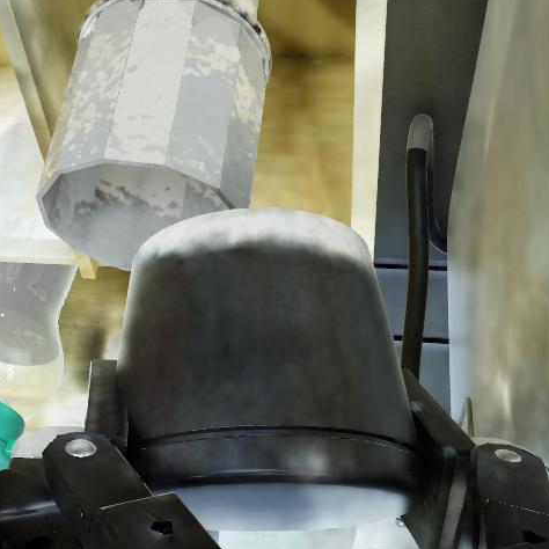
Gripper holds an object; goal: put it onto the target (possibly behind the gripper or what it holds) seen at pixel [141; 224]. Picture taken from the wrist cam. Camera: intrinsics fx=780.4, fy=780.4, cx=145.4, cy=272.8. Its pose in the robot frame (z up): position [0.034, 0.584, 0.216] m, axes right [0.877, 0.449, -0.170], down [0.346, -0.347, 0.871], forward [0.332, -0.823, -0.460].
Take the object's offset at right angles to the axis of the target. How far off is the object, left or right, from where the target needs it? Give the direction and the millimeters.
25.2 mm right

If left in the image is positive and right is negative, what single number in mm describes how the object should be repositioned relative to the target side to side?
+25.2 mm

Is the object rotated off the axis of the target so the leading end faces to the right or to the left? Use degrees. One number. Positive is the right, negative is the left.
-9

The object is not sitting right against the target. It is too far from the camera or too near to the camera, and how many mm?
Too near to the camera, by 6.9 mm.

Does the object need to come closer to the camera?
No.

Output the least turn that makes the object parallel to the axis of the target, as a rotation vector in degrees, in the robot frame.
[2, -9, 0]

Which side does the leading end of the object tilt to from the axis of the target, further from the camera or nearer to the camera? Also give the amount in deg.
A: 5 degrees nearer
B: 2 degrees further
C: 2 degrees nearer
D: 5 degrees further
C

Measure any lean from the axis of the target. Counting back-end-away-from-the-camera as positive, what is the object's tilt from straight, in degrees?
2 degrees

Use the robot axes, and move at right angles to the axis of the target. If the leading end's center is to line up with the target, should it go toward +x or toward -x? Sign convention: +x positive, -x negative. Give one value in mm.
-19.8

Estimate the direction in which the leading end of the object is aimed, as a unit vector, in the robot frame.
[-0.15, -0.03, -0.99]
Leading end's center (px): (249, 264)
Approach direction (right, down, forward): [0.17, -0.87, 0.46]
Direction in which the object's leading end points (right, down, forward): [0.02, -0.90, 0.43]
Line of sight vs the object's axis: 64 degrees
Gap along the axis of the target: 9.5 mm
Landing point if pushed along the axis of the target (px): (254, 226)
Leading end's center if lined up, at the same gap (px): (133, 260)
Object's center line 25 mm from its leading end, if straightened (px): (235, 372)
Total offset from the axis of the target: 26.1 mm
